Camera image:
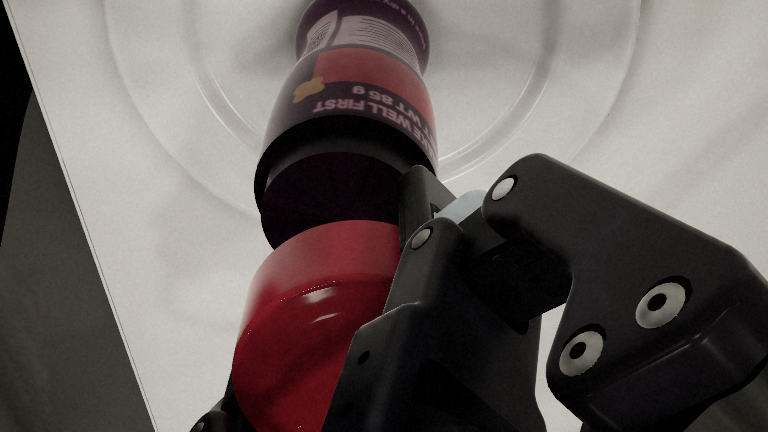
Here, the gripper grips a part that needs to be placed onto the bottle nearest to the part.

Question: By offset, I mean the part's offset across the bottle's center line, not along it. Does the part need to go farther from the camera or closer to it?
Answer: Closer to the camera, by 2.0 mm.
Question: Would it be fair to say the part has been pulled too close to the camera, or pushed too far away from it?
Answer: pushed
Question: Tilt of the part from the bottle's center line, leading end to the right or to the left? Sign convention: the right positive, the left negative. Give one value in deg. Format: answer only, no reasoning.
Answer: -3
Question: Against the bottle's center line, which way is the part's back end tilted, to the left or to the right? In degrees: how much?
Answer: 3° right
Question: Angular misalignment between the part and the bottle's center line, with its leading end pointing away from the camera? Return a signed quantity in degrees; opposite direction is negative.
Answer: +9
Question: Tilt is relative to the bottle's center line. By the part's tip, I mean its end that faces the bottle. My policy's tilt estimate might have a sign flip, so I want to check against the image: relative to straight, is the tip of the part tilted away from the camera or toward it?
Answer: The tip is tilted away from the camera.
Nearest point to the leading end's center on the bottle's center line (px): [333, 307]
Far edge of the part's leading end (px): [349, 400]
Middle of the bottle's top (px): [343, 221]
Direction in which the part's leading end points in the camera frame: [-0.04, -0.48, 0.87]
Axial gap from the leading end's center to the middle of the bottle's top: 31.0 mm
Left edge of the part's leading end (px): [244, 310]
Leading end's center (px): [357, 316]
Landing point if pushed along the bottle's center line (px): [363, 229]
